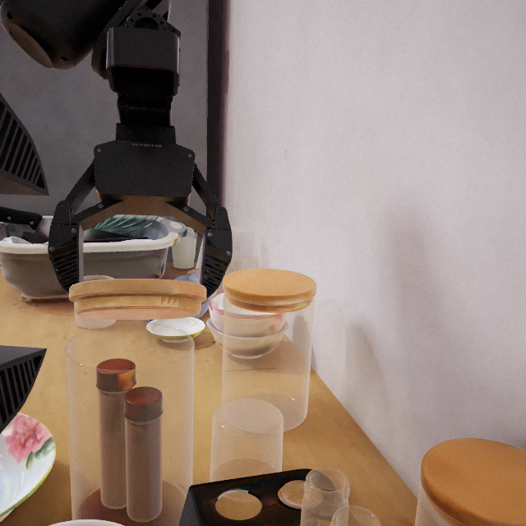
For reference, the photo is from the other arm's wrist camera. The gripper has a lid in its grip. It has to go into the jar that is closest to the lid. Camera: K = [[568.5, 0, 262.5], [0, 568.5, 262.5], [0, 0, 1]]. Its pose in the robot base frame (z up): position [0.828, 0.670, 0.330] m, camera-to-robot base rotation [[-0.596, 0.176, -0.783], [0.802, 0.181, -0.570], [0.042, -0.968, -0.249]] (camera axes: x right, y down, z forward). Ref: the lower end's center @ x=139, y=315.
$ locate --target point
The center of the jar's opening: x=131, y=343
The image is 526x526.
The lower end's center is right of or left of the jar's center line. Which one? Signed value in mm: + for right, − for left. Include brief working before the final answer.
Lower end at x=139, y=315, jar at x=131, y=343
Gap along the axis ≈ 27.0 mm
Pushed straight in, it lands at x=139, y=348
Its miss has a component of 8.5 px right
Scale that way ≈ 1.33 px/mm
Offset = 8.5 / 1.33 = 6.4 mm
Answer: 6.4
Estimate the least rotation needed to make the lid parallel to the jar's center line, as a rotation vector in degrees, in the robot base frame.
[-18, 18, 0]
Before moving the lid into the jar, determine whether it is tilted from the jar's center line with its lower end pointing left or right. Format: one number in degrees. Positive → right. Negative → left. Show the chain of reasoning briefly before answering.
Lower end at x=139, y=315
20 mm back along its center line: x=139, y=288
If it were straight, that would be at x=138, y=289
The difference has a component of 0.8 px right
At about 1.36 px/mm, that's 0.8 / 1.36 = 0.6 mm
Its back end leans asin(0.6 / 20) = 2° that way, so its lower end points left
Answer: -2
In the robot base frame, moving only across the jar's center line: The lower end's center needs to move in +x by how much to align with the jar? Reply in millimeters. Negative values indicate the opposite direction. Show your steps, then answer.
Move right ≈ -6.4 mm, along [-0.76, 0.65, 0.00]
Move away from the camera ≈ 9.9 mm, along [-0.65, -0.76, 0.00]
x: -6.4 × -0.76 + 9.9 × -0.65 = -1.6 mm
Answer: -1.6
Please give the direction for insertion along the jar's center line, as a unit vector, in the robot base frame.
[0.00, 0.00, -1.00]
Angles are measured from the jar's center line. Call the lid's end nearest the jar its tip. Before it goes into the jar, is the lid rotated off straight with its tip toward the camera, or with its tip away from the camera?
It's rotated with its tip toward the camera.
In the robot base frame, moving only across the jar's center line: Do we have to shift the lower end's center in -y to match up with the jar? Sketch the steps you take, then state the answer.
Move right ≈ -6.4 mm, along [-0.76, 0.65, 0.00]
Move away from the camera ≈ 9.9 mm, along [-0.65, -0.76, 0.00]
y: -6.4 × 0.65 + 9.9 × -0.76 = -11.7 mm
Answer: Yes
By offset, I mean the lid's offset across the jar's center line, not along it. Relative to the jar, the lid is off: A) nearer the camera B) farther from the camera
A
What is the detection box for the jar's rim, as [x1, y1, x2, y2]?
[67, 322, 192, 370]
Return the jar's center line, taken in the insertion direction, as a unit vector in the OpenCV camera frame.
[-0.04, 0.97, 0.25]
